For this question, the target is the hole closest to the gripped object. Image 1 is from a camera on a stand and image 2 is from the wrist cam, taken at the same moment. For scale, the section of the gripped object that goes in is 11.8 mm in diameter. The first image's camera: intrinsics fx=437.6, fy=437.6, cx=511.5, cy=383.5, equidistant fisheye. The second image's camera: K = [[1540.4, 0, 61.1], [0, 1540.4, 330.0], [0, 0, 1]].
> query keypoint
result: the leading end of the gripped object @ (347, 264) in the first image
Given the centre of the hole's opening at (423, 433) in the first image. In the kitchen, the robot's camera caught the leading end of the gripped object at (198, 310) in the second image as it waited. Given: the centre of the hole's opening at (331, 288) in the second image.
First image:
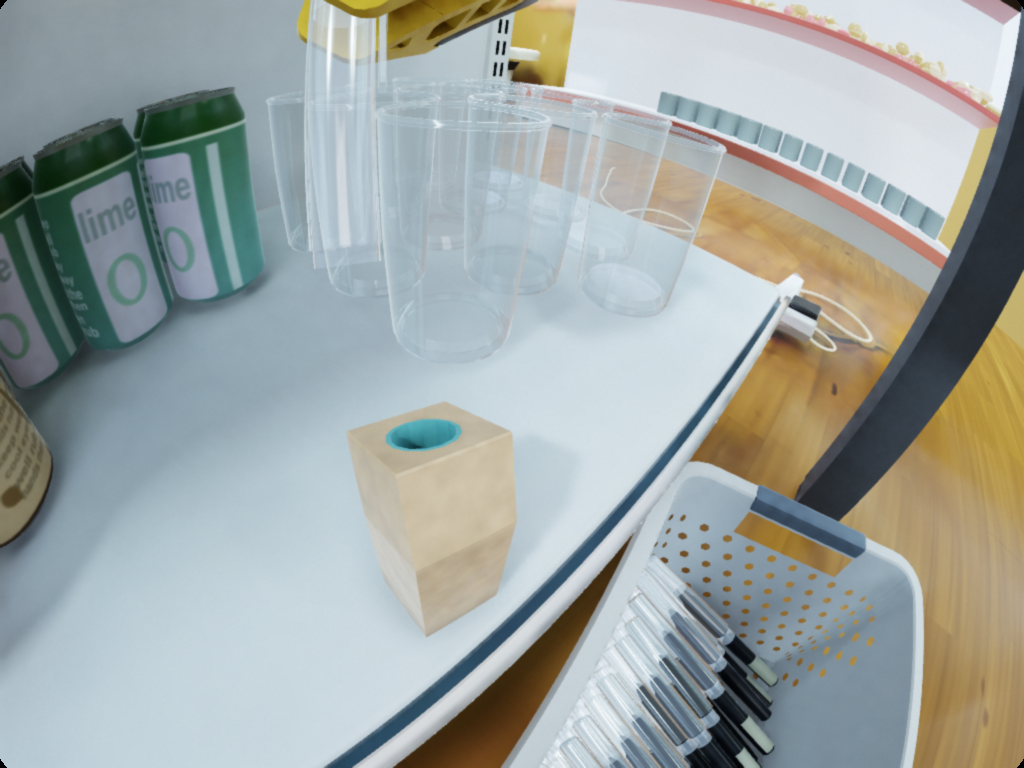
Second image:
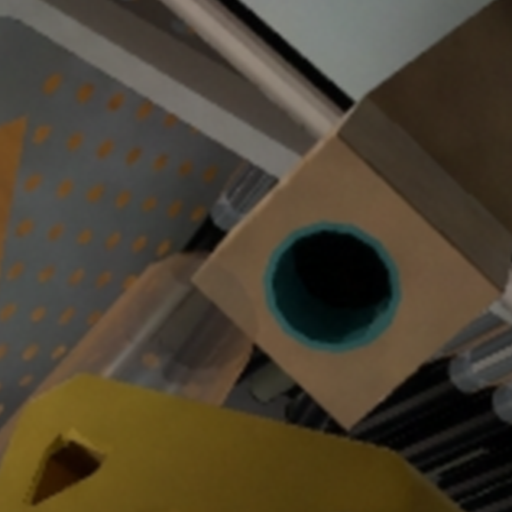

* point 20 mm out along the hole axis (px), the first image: (411, 327)
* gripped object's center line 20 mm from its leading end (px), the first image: (340, 144)
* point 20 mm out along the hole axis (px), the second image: (296, 352)
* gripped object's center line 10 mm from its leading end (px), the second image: (168, 350)
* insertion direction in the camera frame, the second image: [0.32, -0.33, 0.89]
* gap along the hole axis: 31.9 mm
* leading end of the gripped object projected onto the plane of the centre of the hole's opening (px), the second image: (271, 214)
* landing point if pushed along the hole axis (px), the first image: (372, 447)
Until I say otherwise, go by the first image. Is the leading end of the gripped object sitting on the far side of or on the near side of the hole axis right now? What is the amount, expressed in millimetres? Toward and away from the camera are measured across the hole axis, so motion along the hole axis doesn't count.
2.6 mm to the near side
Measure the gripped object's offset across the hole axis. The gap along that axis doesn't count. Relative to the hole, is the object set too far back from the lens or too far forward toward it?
Too far forward toward the lens, 2.6 mm.
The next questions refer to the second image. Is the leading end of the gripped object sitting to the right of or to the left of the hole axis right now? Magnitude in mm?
6.7 mm left
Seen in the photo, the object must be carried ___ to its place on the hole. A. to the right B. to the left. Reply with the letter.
A
